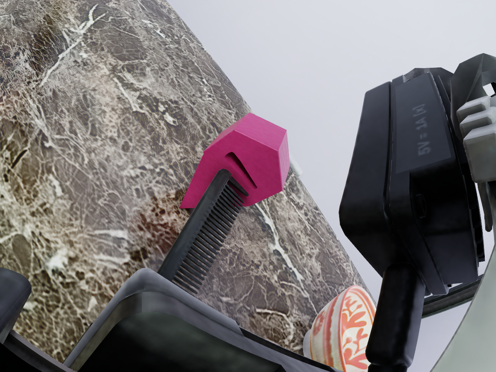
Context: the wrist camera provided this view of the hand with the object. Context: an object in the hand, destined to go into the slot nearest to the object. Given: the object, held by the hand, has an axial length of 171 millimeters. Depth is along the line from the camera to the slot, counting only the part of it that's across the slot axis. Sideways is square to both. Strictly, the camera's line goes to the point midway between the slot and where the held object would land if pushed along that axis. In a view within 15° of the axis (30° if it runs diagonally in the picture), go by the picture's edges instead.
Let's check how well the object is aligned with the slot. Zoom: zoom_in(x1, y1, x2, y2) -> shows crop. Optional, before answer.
zoom_in(100, 110, 330, 340)
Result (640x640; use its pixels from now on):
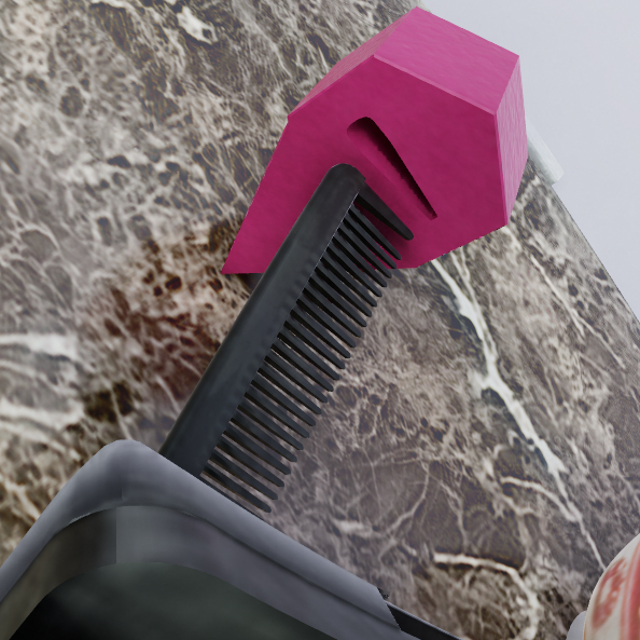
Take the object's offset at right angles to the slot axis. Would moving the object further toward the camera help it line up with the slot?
Yes
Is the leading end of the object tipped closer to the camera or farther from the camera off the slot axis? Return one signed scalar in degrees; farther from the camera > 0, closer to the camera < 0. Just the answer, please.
-13
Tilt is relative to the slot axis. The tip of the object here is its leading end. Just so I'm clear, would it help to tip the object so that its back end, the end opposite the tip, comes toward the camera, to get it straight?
Yes
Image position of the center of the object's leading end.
[377, 198]
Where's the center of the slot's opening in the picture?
[395, 171]
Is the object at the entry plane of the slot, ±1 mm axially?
no
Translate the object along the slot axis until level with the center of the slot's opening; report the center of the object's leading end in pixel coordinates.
[386, 183]
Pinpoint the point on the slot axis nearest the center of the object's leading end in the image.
[387, 186]
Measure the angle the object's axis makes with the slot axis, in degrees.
13°
